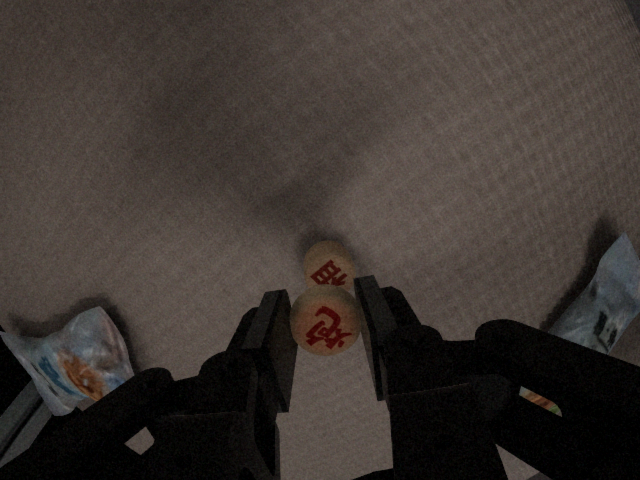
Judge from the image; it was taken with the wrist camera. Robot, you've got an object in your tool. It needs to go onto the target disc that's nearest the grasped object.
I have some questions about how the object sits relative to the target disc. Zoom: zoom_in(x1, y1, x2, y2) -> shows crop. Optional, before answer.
zoom_in(230, 170, 410, 350)
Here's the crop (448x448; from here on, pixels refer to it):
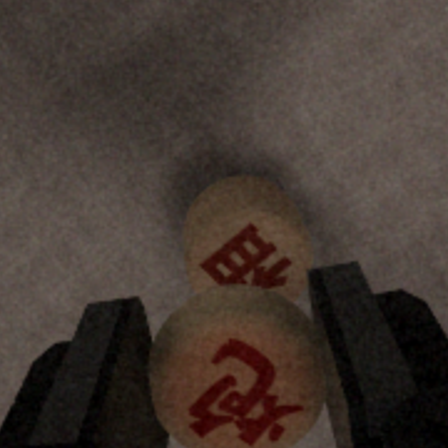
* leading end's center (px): [237, 357]
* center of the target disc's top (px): [249, 270]
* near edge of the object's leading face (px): [235, 280]
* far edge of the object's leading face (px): [239, 426]
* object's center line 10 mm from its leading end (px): [238, 391]
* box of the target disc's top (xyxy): [187, 213, 311, 322]
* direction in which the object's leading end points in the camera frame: [0.01, -0.23, 0.97]
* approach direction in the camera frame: [0.01, -0.35, 0.94]
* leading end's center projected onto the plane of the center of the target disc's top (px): [236, 247]
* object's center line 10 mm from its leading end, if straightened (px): [238, 399]
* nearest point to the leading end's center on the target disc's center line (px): [253, 383]
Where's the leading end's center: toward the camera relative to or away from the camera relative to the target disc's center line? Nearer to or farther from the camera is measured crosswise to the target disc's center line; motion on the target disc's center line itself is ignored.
toward
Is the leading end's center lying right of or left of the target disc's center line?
left
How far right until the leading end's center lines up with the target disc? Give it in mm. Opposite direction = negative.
2.2
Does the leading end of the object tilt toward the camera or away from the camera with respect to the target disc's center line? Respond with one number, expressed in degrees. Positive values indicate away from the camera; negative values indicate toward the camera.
8
